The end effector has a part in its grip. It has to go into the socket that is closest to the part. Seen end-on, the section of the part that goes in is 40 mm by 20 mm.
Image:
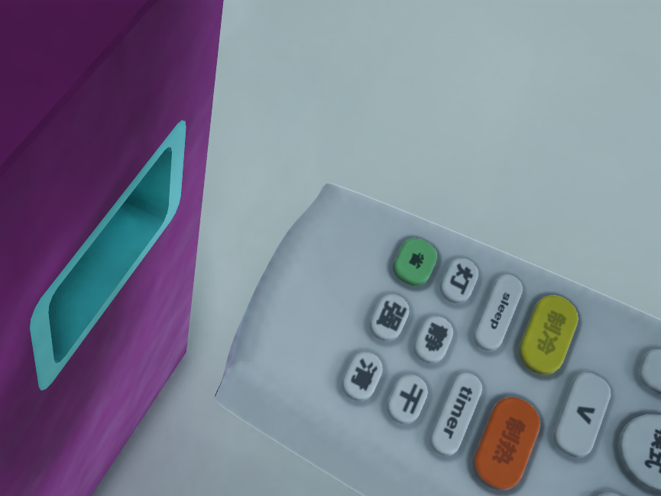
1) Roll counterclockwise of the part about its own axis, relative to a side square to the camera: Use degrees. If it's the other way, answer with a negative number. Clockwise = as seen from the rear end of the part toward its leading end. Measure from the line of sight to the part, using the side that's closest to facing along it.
-27
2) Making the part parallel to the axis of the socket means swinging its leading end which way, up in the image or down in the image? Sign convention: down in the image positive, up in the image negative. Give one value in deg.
1
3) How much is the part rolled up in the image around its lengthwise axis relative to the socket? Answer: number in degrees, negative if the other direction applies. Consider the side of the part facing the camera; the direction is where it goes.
-7
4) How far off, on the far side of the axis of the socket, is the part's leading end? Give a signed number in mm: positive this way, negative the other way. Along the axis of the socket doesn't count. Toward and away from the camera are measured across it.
-11.1
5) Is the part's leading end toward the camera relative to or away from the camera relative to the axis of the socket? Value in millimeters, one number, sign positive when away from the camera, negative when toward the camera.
-11.1
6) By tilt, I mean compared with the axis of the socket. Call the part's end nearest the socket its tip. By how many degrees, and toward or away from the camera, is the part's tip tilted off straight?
9 degrees, toward the camera.
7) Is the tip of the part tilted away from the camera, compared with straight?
No
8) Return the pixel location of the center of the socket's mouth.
[114, 254]
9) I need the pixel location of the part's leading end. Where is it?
[258, 285]
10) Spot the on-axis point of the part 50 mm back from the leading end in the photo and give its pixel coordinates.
[533, 424]
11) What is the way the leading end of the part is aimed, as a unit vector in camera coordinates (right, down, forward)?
[-0.89, -0.46, 0.07]
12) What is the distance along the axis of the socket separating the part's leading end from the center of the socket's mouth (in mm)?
28.8 mm
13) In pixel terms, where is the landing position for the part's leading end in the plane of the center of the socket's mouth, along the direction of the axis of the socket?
[109, 215]
